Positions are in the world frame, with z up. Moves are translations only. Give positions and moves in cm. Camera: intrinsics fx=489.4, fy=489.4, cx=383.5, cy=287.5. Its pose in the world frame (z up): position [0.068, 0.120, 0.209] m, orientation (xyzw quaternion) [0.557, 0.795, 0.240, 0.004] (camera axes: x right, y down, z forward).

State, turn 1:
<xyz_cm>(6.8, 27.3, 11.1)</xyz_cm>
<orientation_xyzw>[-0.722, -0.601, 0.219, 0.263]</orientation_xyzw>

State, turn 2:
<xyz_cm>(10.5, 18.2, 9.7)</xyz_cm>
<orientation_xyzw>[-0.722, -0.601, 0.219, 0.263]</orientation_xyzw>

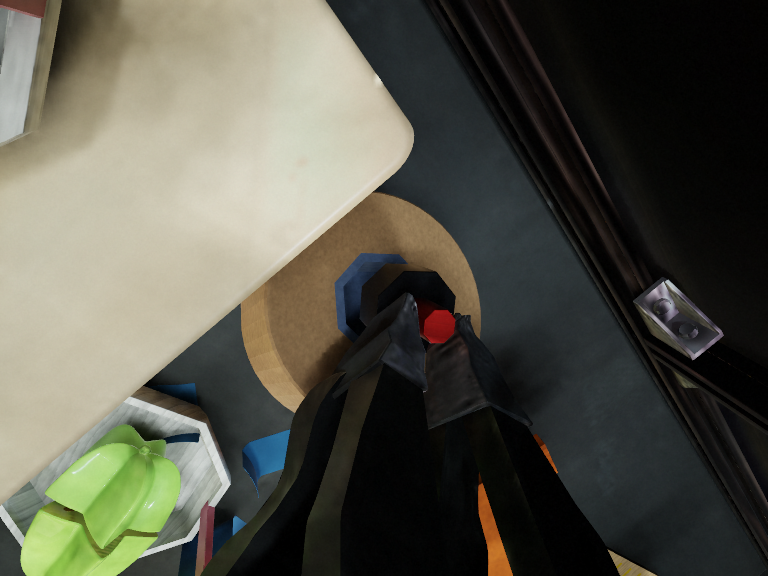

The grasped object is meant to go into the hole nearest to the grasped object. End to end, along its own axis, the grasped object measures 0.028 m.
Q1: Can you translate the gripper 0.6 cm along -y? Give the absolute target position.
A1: (10.5, 17.6, 9.7)
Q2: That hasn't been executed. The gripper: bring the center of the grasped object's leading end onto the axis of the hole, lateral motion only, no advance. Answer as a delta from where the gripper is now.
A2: (0.0, -0.1, 0.0)
